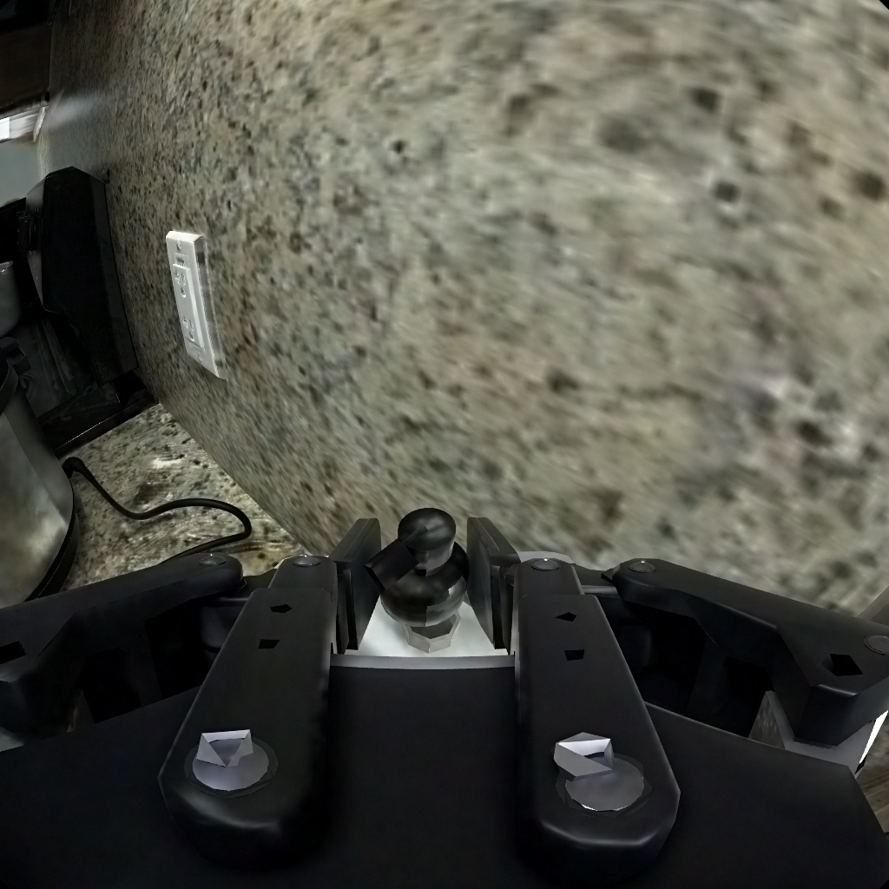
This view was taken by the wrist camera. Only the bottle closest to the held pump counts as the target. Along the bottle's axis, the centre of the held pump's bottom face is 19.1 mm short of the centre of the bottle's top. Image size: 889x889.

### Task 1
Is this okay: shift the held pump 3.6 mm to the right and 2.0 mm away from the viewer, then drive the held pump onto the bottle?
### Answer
Yes. It's already straight, so go ahead.

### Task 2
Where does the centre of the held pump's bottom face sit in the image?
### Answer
(422, 591)

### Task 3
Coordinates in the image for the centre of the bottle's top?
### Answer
(431, 616)

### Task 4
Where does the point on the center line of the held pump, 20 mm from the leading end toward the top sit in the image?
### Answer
(425, 552)

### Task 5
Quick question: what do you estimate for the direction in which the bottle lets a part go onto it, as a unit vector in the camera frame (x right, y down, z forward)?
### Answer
[-0.09, 0.77, 0.63]

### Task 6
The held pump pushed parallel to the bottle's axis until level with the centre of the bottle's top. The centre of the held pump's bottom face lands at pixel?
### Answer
(419, 620)
